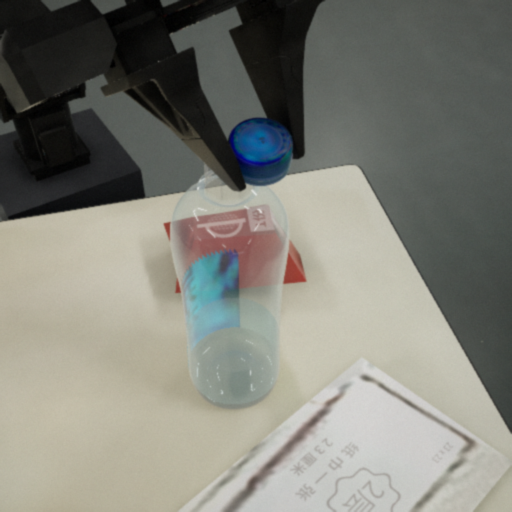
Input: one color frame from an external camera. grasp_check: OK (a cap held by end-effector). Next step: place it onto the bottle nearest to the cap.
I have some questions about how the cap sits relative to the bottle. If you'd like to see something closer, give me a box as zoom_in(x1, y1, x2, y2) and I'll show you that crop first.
zoom_in(150, 70, 350, 270)
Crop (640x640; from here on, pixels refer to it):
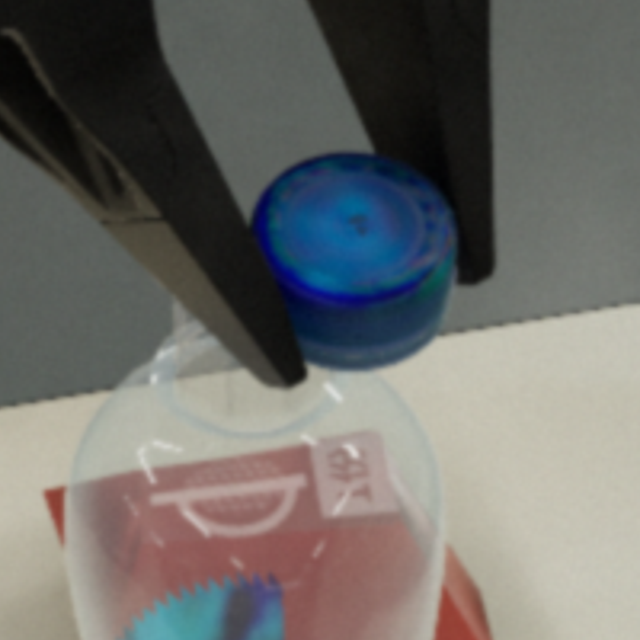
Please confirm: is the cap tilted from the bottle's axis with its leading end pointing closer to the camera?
no
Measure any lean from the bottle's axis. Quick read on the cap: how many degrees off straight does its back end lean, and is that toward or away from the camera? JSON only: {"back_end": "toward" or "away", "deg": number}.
{"back_end": "toward", "deg": 14}
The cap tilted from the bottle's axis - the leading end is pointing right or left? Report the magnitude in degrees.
1 degree left
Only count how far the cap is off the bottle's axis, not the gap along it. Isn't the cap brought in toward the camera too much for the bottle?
Yes
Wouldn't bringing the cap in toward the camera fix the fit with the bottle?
No
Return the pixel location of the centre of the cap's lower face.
[349, 291]
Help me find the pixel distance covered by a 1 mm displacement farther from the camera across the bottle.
3.8
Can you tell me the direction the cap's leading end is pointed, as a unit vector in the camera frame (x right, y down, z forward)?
[-0.04, 0.51, 0.86]
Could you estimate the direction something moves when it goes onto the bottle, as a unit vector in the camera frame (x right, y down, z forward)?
[-0.01, 0.70, 0.72]
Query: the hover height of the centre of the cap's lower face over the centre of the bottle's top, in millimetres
6.0
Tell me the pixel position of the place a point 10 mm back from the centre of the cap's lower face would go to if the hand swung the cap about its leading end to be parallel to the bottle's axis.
[350, 239]
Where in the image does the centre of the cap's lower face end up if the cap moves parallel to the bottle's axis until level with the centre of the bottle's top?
[349, 322]
